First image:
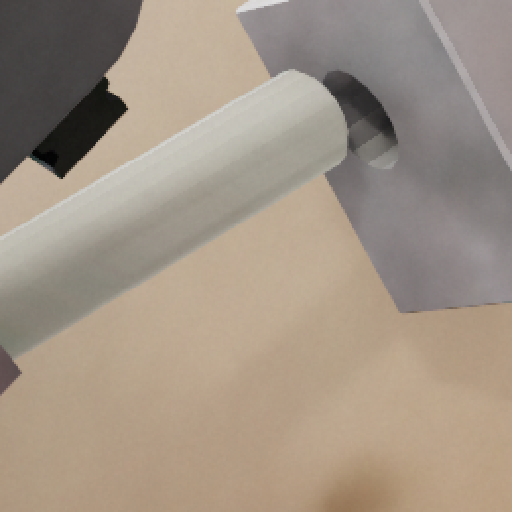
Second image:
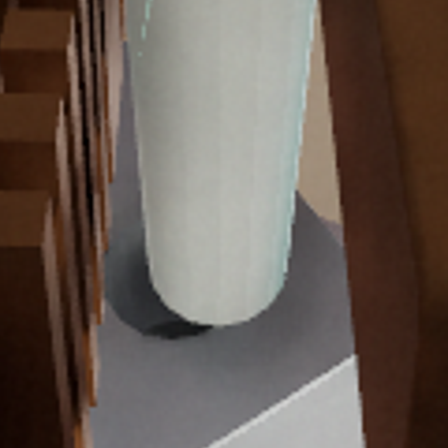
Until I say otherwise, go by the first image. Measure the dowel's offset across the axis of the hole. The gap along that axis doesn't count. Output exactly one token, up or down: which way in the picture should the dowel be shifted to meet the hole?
down

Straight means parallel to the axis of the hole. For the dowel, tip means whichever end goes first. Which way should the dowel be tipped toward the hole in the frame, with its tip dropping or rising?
rising

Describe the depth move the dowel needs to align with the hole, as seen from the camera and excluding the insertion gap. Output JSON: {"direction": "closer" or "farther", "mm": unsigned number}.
{"direction": "closer", "mm": 2.2}

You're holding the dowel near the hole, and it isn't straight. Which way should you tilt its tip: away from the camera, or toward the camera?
toward

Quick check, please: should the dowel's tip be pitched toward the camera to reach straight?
Yes
